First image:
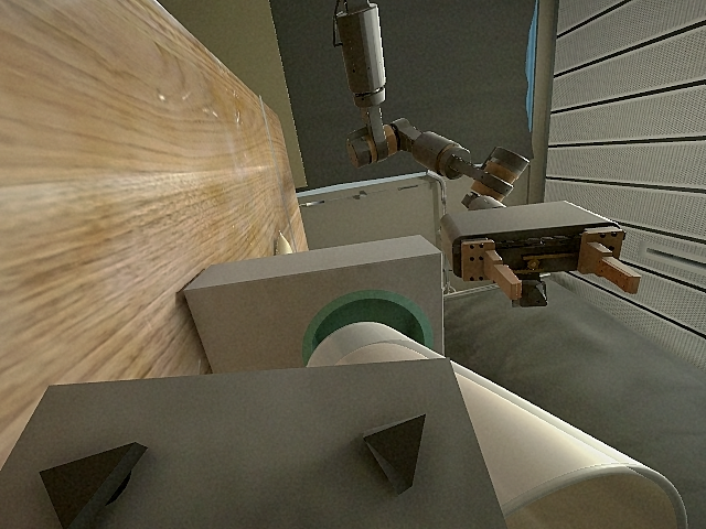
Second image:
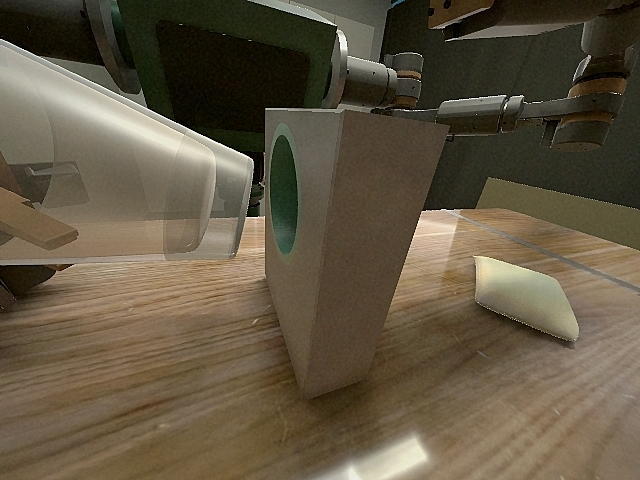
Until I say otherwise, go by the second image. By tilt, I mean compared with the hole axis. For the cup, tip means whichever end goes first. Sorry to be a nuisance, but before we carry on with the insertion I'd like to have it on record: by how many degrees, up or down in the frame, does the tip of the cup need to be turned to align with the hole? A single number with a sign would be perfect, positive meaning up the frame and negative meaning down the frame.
+14°

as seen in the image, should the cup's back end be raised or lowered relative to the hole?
it should be lowered.

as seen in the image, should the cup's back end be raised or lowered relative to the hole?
it should be lowered.

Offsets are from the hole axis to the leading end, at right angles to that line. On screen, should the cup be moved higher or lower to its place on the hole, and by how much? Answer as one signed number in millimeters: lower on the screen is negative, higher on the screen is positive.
+6.8 mm

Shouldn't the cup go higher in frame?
Yes

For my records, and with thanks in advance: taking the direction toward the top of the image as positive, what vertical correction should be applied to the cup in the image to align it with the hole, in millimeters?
+6.8 mm

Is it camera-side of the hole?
No.

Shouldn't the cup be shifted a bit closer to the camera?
Yes
